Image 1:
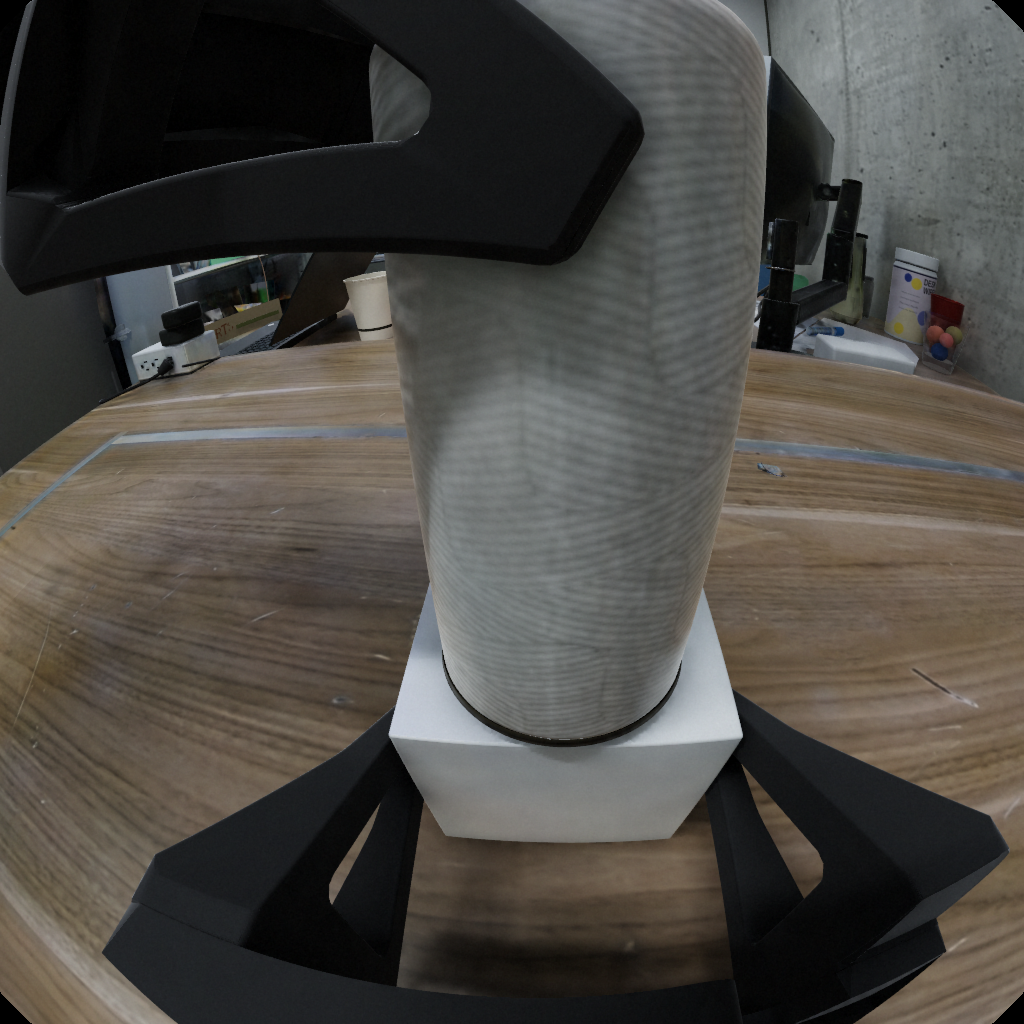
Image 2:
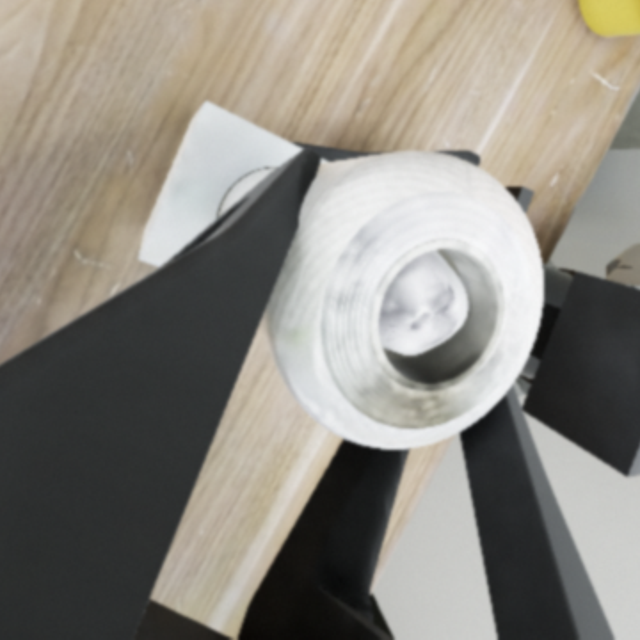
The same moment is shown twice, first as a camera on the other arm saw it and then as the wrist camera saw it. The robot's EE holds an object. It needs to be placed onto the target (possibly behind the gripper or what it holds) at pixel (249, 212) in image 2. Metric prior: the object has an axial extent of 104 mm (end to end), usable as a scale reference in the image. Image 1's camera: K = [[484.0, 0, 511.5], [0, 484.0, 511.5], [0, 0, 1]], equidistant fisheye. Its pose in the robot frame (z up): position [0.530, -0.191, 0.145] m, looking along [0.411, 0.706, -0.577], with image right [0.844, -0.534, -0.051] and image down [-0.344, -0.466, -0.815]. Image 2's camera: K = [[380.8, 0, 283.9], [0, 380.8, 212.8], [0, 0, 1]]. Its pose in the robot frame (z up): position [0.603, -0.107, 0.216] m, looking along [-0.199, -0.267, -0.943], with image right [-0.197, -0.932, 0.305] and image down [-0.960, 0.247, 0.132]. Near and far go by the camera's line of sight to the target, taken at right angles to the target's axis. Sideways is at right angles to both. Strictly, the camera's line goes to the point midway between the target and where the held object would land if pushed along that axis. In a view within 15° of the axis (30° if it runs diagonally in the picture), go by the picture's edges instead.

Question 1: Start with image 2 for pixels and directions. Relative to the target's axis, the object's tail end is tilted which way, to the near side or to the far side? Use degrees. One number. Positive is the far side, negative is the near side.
-4
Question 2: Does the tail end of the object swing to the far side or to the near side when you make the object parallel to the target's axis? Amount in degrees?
Far side, 4 deg
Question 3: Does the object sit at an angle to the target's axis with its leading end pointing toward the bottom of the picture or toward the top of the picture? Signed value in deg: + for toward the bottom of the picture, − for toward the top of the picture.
0
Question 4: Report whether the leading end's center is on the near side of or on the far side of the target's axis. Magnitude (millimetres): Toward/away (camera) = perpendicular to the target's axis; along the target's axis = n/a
Far side, 11 mm
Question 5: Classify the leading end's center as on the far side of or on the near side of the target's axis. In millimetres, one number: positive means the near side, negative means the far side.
-11
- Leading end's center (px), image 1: (562, 644)
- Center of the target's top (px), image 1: (567, 612)
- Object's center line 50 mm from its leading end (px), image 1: (571, 398)
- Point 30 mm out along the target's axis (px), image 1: (570, 498)
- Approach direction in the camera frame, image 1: [0.05, 0.82, 0.58]
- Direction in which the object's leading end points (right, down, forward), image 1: [0.03, 0.85, 0.53]
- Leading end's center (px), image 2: (274, 225)
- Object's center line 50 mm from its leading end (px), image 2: (316, 248)
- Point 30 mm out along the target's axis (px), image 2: (269, 224)
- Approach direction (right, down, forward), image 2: [-0.31, -0.13, 0.94]
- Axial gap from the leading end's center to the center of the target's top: 3 mm
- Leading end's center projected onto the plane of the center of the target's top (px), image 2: (272, 224)
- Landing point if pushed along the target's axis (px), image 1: (562, 652)
